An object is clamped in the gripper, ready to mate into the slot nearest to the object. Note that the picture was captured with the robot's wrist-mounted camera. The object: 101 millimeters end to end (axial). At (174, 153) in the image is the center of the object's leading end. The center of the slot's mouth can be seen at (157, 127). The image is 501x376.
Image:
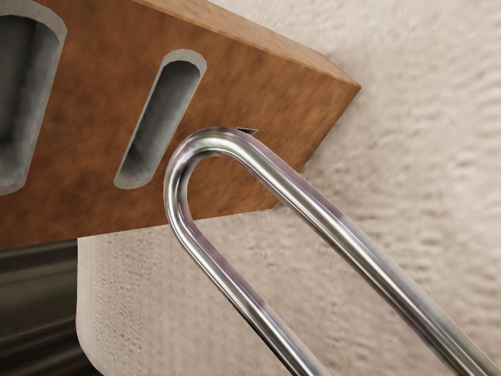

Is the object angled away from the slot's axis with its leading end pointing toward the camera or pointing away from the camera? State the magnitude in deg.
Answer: 12 degrees toward
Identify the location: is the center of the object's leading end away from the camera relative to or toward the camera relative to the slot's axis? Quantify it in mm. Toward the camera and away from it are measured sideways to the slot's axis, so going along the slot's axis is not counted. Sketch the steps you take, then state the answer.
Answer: Leading end at (174, 153), slot at (157, 127)
Gap along the axis ≈ 12.9 mm
Pushed straight in, it lands at (149, 116)
Its miss has a component of 13.6 px toward the camera
Scale that way ≈ 3.25 px/mm
Offset = 13.6 / 3.25 = 4.2 mm
=> 4.2 mm toward
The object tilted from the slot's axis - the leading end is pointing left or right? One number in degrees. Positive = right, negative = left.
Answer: -9
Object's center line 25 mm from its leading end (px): (255, 242)
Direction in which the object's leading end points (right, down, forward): [-0.69, -0.67, 0.26]
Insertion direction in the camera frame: [-0.56, -0.67, 0.48]
